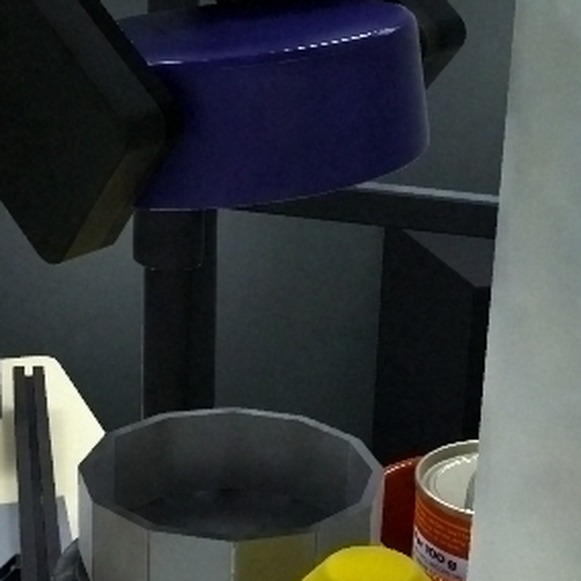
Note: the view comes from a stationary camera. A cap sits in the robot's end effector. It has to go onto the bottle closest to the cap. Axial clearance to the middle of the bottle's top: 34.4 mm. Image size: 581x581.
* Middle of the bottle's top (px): (233, 467)
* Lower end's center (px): (245, 158)
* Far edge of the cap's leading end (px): (246, 119)
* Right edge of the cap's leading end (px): (428, 139)
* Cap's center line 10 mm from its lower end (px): (234, 66)
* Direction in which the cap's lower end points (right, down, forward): [0.08, 0.93, 0.36]
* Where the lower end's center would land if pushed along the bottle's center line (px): (238, 445)
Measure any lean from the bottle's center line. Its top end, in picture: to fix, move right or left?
right
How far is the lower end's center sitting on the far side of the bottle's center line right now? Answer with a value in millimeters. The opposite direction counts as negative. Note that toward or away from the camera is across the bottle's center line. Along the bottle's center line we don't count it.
5.9
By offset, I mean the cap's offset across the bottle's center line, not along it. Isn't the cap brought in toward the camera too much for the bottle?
No
